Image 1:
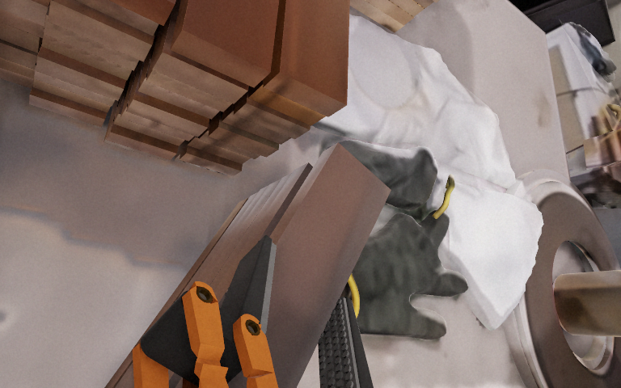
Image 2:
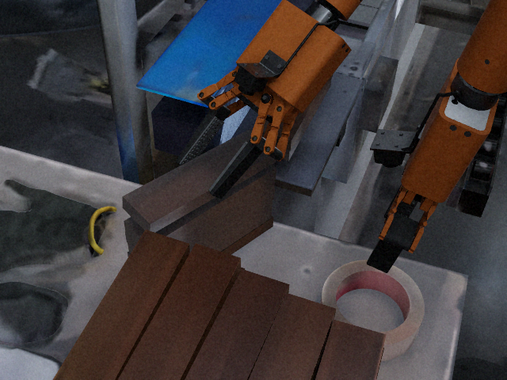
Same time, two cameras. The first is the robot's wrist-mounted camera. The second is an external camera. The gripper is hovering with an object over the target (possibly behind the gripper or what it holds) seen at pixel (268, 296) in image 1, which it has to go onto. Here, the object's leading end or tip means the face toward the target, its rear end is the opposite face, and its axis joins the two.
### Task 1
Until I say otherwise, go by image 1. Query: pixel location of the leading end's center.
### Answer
x=281, y=295

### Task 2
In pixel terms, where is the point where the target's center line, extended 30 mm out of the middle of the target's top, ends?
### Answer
x=298, y=294

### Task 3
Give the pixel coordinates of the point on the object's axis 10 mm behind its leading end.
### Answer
x=289, y=294

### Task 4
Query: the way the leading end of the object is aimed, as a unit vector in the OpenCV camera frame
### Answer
[-0.49, 0.23, 0.84]

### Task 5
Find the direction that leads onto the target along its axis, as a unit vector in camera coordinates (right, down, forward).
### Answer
[-0.58, 0.23, 0.78]

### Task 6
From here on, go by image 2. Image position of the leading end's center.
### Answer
x=202, y=184

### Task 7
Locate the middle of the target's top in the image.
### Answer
x=203, y=193

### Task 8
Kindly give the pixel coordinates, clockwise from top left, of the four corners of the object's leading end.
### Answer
x=122, y=208, x=248, y=139, x=275, y=162, x=149, y=235

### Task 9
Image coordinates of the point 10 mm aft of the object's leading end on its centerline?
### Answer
x=203, y=177

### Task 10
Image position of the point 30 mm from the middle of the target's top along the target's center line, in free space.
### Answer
x=202, y=173

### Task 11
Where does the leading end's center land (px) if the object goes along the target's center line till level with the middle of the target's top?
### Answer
x=203, y=193

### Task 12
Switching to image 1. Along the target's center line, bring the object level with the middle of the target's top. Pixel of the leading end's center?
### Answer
x=267, y=296

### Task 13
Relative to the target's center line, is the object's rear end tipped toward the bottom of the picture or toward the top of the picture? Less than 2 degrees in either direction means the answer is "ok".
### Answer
ok

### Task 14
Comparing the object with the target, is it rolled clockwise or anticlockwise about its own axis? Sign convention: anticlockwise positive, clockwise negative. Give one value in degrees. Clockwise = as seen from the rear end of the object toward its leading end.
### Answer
1.3

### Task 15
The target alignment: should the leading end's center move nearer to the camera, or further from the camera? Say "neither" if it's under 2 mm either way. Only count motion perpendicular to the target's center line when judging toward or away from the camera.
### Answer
neither

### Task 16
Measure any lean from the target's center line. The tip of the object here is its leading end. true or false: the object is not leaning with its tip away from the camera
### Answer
false
